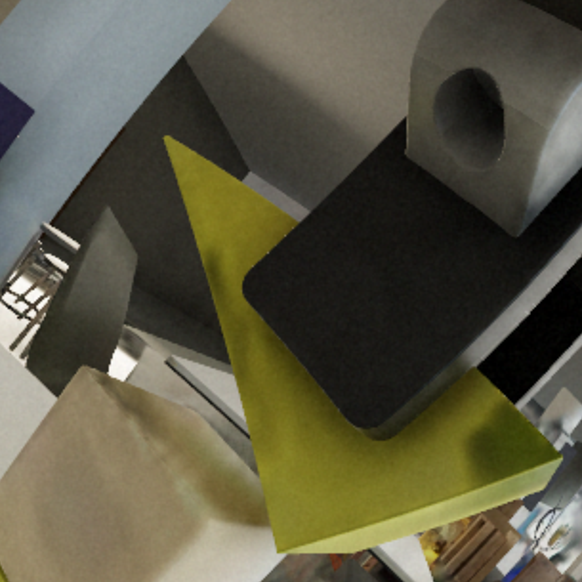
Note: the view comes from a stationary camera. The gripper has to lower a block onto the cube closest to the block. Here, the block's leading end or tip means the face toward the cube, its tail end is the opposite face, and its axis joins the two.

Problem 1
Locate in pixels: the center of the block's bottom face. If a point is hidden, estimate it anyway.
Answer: [264, 338]
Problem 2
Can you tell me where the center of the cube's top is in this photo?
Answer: [203, 451]
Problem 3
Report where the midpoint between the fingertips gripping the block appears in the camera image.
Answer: [347, 402]
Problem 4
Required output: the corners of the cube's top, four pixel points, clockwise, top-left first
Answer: [78, 360], [196, 409], [311, 532], [214, 523]
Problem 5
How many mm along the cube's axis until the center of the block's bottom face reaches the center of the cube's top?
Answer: 16.6 mm
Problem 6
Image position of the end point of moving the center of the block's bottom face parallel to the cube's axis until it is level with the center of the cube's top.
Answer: [190, 428]
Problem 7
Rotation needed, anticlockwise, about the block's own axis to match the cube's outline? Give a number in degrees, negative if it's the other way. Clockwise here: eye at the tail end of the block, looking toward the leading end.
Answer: 0
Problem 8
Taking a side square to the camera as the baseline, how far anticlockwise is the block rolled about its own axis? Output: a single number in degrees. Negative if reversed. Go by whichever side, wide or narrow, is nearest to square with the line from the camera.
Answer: -28
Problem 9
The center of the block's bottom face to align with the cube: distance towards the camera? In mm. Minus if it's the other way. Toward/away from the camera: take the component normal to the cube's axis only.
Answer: 5.8
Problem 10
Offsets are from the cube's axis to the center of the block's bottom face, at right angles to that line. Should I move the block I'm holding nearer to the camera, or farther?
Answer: I should move it nearer.
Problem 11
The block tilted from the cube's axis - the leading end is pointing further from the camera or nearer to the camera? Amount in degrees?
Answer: further, 16 deg
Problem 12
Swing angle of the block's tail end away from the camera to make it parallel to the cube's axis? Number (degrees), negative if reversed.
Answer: 16
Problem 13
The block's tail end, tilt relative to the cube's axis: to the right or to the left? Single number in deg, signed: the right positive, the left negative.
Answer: 25
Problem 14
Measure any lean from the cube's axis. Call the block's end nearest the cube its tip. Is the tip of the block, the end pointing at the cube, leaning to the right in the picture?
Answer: No
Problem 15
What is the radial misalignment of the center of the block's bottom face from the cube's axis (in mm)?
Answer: 6.8 mm
